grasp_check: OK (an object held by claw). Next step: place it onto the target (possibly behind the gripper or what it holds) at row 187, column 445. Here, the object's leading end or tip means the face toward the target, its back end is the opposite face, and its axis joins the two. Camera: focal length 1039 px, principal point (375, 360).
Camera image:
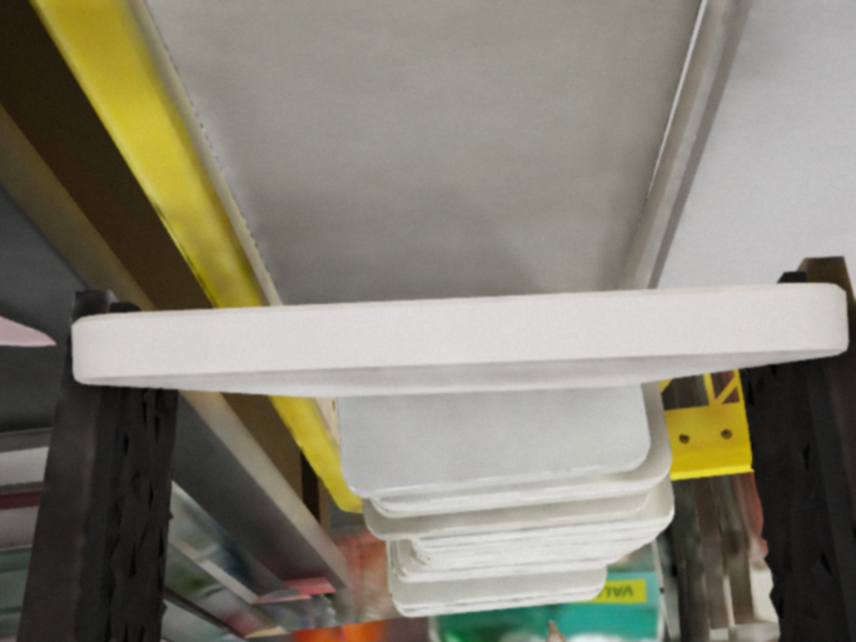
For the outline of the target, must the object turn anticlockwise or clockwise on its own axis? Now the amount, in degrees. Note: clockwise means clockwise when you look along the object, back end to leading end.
clockwise, 0.5°
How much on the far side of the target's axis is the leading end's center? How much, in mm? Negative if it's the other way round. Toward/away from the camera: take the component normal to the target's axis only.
3.1
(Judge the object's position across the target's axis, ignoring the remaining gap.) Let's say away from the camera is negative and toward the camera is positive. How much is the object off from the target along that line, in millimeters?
-3.1 mm
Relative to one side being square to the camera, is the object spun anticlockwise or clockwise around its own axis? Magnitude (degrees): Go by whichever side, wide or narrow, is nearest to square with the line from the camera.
anticlockwise, 0.9°
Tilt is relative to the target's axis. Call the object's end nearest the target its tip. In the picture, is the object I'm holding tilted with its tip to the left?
No
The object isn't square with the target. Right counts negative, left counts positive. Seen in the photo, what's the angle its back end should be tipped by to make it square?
-4.3°
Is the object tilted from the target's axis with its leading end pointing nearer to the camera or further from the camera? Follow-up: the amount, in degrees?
nearer, 18.7°
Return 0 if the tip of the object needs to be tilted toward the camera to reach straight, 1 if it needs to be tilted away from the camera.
1
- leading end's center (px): (456, 347)
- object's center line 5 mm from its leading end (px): (457, 377)
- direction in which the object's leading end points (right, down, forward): [-0.03, -1.00, 0.05]
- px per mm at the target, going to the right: 5.8
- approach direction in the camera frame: [-0.08, -0.93, 0.37]
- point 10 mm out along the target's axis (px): (451, 238)
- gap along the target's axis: 28.7 mm
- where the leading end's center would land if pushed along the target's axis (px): (439, 197)
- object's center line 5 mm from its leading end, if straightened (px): (459, 375)
